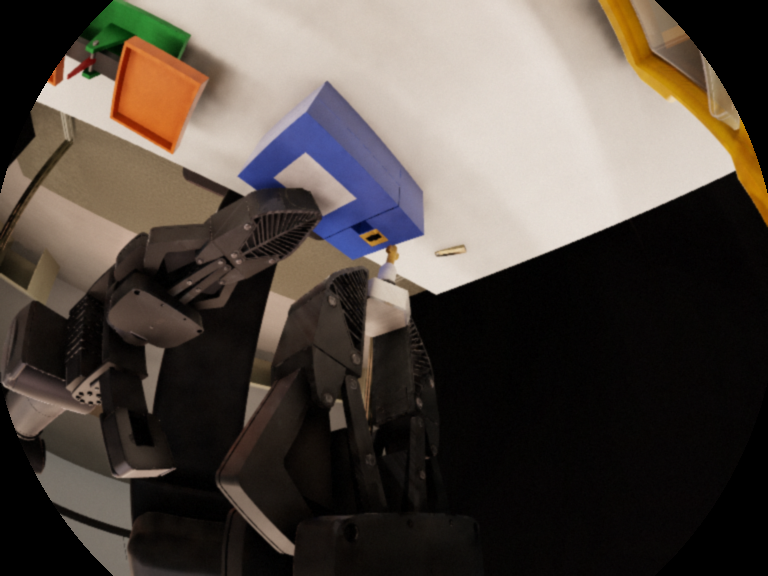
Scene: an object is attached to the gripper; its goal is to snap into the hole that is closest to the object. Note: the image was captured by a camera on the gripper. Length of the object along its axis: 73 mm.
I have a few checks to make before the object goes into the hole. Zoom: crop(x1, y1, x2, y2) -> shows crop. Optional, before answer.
crop(340, 190, 460, 310)
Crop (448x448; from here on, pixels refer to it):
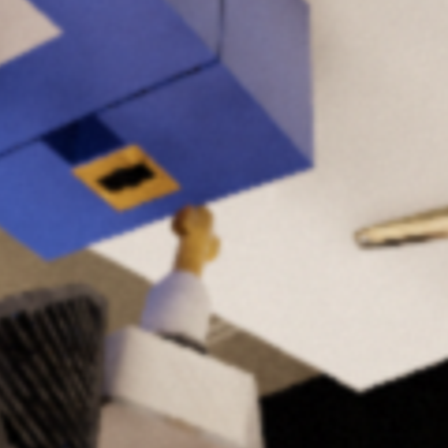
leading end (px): (202, 210)
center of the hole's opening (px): (126, 179)
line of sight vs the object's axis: 37 degrees
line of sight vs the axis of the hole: 53 degrees
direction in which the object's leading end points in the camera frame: [0.17, -0.70, 0.69]
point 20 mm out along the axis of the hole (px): (118, 254)
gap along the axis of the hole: 14.1 mm
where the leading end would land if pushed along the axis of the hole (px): (205, 156)

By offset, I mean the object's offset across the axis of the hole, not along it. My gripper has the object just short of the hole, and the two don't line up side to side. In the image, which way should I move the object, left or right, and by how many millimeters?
Left, 16.6 mm

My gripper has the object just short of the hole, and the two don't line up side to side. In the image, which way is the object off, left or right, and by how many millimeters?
Right, 16.6 mm

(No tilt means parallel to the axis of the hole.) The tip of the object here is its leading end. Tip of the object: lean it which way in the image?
Left

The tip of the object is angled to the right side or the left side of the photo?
It is angled to the right side.

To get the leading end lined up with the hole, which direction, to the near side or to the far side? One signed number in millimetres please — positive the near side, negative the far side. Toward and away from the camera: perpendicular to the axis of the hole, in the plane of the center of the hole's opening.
-10.4

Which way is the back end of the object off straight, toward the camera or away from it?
Toward the camera, by 17°.

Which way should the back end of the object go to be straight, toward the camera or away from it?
Away from the camera, by 17°.
